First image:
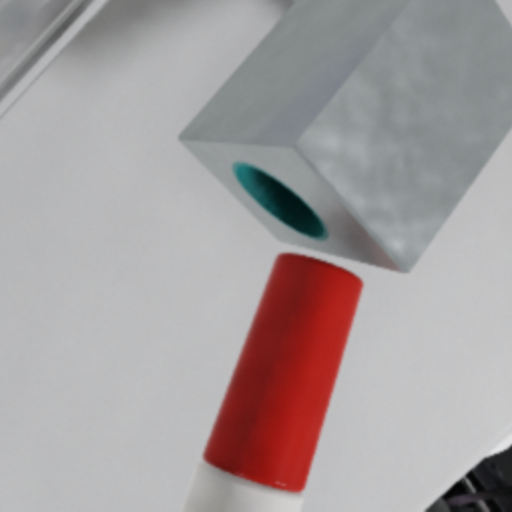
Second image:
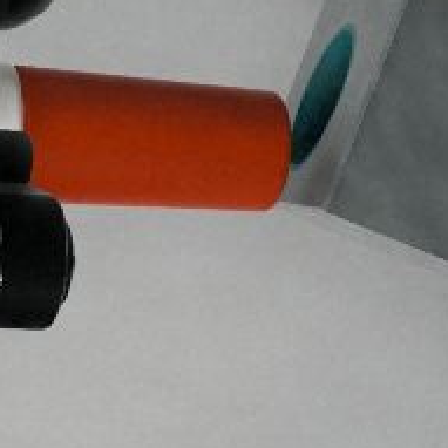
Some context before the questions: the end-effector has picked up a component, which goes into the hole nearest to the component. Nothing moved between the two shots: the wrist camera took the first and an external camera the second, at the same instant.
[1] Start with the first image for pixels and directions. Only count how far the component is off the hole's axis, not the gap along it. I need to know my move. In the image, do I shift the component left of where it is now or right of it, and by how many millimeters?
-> Left of it, 12.2 mm
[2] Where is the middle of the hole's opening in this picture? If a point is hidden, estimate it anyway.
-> [279, 202]
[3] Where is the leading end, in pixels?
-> [320, 267]
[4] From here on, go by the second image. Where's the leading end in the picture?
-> [271, 151]
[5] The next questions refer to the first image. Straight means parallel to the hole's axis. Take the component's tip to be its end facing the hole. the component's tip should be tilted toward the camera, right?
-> no
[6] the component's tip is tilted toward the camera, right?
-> yes
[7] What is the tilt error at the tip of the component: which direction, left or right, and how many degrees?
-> Left, 18°
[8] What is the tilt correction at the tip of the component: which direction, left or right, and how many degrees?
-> Right, 18°
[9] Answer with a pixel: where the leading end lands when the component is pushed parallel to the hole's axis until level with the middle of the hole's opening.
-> [339, 243]
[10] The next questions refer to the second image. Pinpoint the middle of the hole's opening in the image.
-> [320, 97]
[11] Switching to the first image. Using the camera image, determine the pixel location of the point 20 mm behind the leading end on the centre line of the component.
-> [282, 383]
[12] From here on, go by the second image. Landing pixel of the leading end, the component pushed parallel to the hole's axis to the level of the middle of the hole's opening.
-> [309, 167]
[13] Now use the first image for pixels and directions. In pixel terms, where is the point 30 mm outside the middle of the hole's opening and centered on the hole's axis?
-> [167, 343]
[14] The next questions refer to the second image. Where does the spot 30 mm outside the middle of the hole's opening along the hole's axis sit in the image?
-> [108, 11]
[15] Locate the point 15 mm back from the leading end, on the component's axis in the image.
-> [159, 143]
